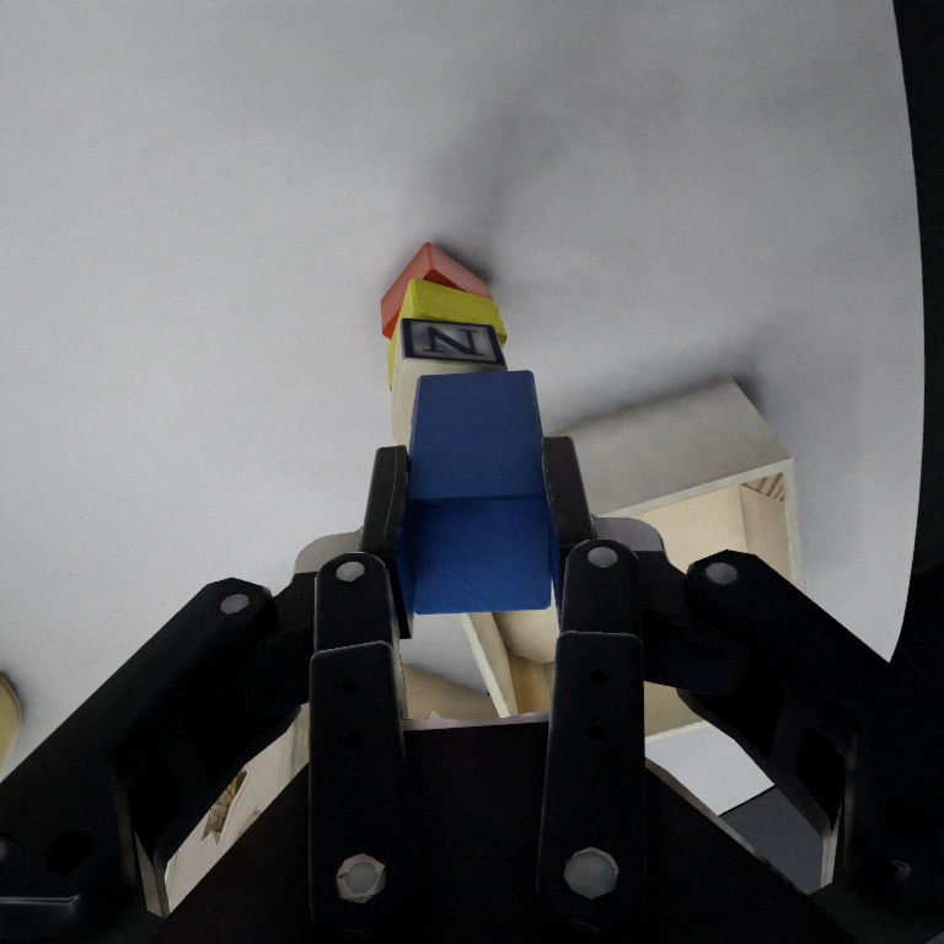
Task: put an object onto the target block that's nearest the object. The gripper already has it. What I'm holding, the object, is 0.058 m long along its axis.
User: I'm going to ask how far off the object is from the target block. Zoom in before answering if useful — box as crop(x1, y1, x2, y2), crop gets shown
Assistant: crop(290, 260, 760, 730)
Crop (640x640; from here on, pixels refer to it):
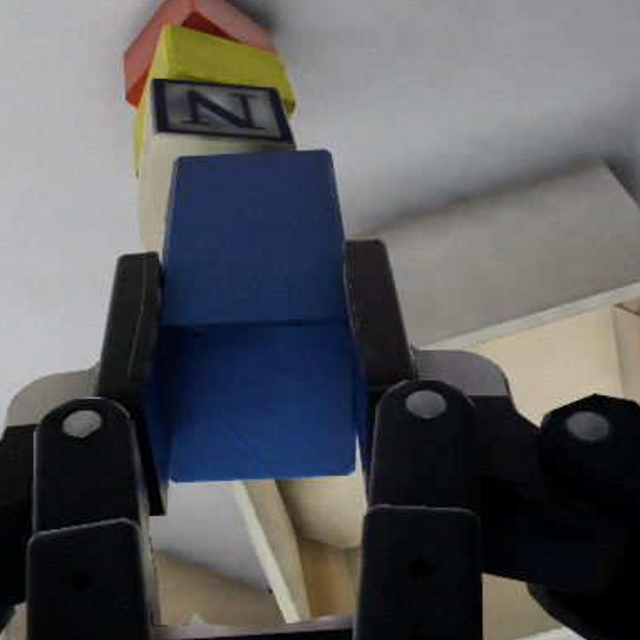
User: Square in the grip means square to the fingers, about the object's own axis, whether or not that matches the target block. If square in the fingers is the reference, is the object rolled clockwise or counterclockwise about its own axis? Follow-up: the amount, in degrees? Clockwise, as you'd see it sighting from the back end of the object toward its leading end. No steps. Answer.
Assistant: Clockwise, 1°
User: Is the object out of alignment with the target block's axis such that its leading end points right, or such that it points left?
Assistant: Right
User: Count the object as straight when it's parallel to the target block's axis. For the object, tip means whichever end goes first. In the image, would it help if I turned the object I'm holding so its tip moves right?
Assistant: No
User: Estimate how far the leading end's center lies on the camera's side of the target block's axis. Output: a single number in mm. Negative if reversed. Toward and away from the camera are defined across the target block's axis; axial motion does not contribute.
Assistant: 7.0
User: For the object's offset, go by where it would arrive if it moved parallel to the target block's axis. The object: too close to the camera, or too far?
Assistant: Too close
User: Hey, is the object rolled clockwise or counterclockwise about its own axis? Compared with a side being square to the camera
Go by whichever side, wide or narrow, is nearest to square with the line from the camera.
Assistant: Counterclockwise
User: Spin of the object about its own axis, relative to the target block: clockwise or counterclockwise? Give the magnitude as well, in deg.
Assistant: Counterclockwise, 11°
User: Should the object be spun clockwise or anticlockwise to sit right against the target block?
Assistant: clockwise
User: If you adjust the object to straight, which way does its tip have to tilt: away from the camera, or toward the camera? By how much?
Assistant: Toward the camera, 3 degrees
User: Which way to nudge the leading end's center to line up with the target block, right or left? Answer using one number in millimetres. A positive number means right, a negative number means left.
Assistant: -6.6
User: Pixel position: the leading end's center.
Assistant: (255, 220)
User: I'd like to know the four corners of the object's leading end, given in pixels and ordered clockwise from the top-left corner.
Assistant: (171, 155), (331, 147), (333, 282), (184, 289)
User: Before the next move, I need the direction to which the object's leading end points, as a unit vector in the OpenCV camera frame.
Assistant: [0.00, -0.52, 0.85]
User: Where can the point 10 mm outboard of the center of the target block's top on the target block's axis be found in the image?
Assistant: (221, 226)
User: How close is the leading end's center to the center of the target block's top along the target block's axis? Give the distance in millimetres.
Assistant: 22.1 mm
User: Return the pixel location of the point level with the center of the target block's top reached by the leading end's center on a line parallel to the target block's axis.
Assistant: (243, 167)
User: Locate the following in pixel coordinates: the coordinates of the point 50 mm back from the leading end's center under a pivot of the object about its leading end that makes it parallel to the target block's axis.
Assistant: (291, 383)
